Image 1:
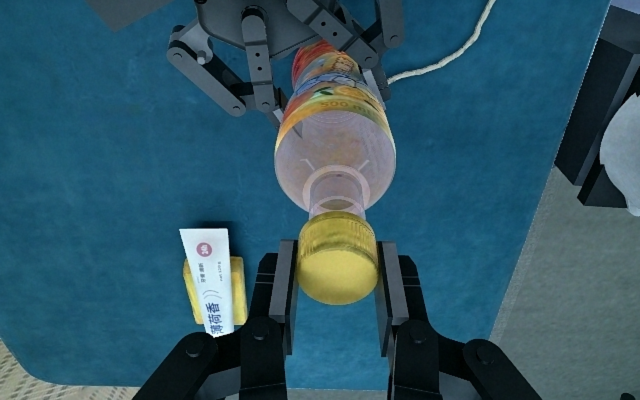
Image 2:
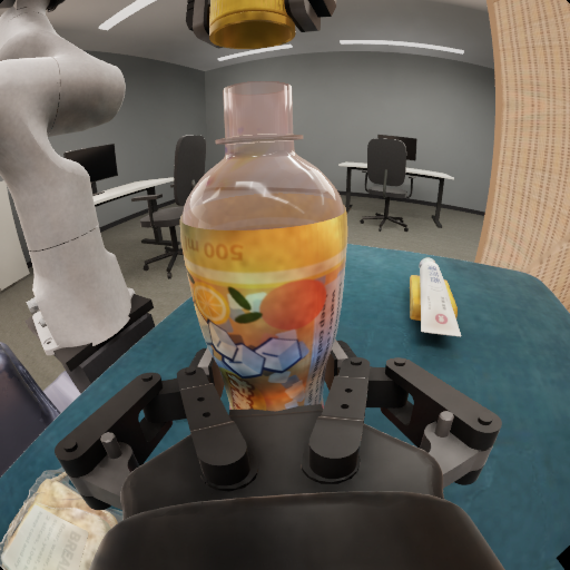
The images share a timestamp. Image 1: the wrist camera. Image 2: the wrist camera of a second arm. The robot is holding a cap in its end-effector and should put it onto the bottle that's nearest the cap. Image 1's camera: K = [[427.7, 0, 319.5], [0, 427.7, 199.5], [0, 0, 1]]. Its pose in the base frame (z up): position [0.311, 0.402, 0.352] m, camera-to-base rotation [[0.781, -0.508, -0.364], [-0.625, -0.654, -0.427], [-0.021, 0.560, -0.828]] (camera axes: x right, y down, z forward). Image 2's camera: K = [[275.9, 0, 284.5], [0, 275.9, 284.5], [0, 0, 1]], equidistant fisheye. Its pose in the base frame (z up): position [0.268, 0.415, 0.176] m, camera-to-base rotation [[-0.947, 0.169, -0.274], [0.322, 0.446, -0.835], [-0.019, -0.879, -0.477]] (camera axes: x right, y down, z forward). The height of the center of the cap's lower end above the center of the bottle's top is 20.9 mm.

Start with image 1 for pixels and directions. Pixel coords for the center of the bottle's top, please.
x=337, y=219

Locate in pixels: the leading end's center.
x=336, y=242

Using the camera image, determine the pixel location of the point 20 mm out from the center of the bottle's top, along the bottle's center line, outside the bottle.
x=337, y=249

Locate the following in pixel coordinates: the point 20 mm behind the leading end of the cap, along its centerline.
x=337, y=277

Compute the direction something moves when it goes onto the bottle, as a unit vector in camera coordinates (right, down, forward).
[0.02, -0.56, 0.83]

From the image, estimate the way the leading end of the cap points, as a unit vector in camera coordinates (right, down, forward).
[0.02, -0.55, 0.83]

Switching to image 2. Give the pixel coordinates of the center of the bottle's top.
x=257, y=88

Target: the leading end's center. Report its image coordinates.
x=252, y=36

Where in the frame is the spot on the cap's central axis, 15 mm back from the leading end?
x=252, y=4

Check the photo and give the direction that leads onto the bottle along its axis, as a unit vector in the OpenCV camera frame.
[0.02, 0.88, 0.48]

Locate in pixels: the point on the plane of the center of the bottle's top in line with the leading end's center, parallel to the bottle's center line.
x=253, y=86

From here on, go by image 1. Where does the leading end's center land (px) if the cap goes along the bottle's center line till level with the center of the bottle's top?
x=336, y=211

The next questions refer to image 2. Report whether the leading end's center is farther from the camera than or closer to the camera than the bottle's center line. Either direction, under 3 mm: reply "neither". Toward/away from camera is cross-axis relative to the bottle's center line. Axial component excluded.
closer

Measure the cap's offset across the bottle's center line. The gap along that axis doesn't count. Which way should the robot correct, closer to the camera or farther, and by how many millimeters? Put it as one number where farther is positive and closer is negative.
+4.1 mm

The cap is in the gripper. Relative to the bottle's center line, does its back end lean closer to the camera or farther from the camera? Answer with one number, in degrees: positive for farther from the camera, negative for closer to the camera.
0

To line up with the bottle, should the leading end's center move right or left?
right
